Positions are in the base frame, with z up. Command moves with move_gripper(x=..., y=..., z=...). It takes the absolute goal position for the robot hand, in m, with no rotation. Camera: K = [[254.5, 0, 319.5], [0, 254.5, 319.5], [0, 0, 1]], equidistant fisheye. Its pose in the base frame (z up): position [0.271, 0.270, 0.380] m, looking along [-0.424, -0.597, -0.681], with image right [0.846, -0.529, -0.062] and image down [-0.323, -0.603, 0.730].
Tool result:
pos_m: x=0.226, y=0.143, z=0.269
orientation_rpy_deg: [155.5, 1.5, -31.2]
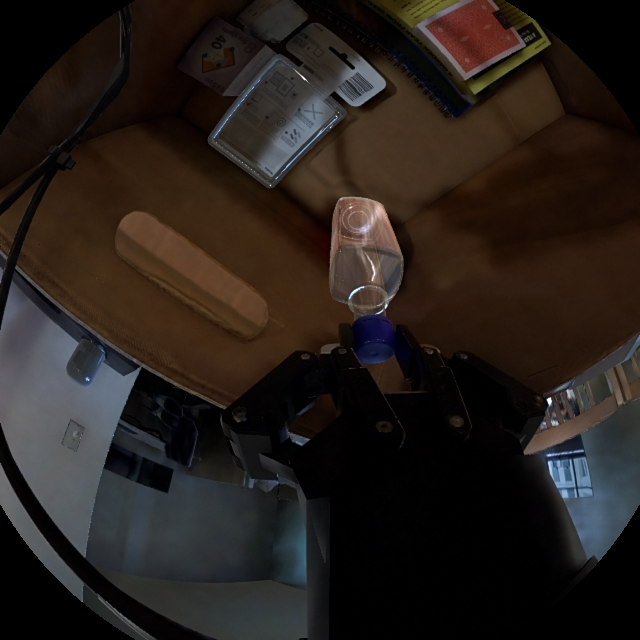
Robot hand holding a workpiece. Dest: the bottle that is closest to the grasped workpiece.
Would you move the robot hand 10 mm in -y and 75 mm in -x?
move_gripper(x=0.151, y=0.133, z=0.269)

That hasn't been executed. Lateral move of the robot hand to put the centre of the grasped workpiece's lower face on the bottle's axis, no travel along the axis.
move_gripper(x=0.225, y=0.143, z=0.269)
